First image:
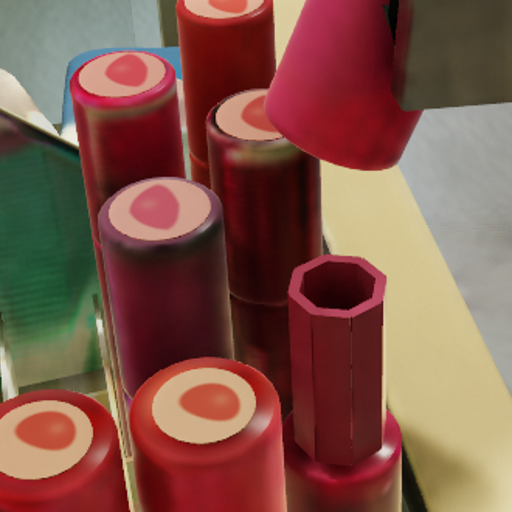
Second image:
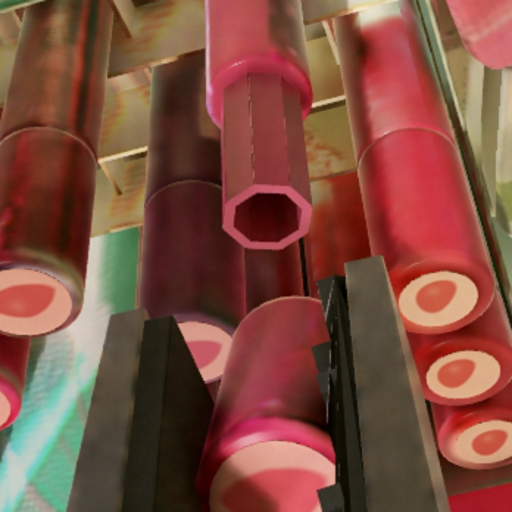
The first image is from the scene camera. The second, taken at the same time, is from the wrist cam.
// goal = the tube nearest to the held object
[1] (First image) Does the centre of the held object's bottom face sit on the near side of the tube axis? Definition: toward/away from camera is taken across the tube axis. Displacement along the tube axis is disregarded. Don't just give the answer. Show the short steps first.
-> The first image: leading end at [331, 131], tube at [337, 284]
The second image: leading end at [298, 358], tube at [267, 218]
Let g be the gap along the axis, d the offset away from the first image's camera, and s the offset to the right in the first image
s ≈ -0.3 mm
In the first image it looks 17.5 mm out along the axis: 0.77 g + 0.64 d = 17.5
In the second image it looks 2.6 mm across the axis (right is positive): -1.0 d + 0.01 s = 2.6
Solving: g = 24.9 mm, d = -2.6 mm
=> Yes

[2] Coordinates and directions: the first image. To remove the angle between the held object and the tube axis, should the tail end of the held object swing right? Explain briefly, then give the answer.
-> Leading end at [331, 131]
10 mm back along its center line: [364, 56]
If it were straight, that would be at [329, 56]
The difference has a component of 35.3 px right
At about 9.04 px/mm, that's 35.3 / 9.04 = 3.9 mm
Its tail end leans asin(3.9 / 10) = 23° that way, so its leading end points left
=> No

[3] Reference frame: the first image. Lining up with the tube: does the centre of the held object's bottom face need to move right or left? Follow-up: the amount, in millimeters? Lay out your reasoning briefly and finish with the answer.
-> Leading end at [331, 131], tube at [337, 284]
Gap along the axis ≈ 25.0 mm
Pushed straight on, it lands at [335, 298]
Its miss has a component of 2.4 px left
Scale that way ≈ 7.93 px/mm
Offset = 2.4 / 7.93 = 0.3 mm
=> Right, 0.3 mm

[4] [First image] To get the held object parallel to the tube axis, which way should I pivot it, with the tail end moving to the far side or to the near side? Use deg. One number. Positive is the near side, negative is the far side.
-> +7
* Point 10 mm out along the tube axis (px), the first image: [335, 221]
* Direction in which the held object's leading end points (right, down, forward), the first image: [-0.34, 0.83, 0.45]
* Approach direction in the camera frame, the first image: [0.06, 0.83, 0.56]
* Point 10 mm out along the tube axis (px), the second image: [270, 269]
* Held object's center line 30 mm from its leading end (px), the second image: [280, 502]
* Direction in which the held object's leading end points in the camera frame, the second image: [0.08, -0.29, 0.95]
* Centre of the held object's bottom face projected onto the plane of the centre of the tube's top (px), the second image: [285, 218]

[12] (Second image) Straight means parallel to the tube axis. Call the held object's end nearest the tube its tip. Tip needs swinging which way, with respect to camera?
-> Toward the camera.

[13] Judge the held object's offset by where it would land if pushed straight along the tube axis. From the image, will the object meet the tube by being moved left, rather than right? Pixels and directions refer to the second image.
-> Yes

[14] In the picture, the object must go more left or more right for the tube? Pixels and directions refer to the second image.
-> More left
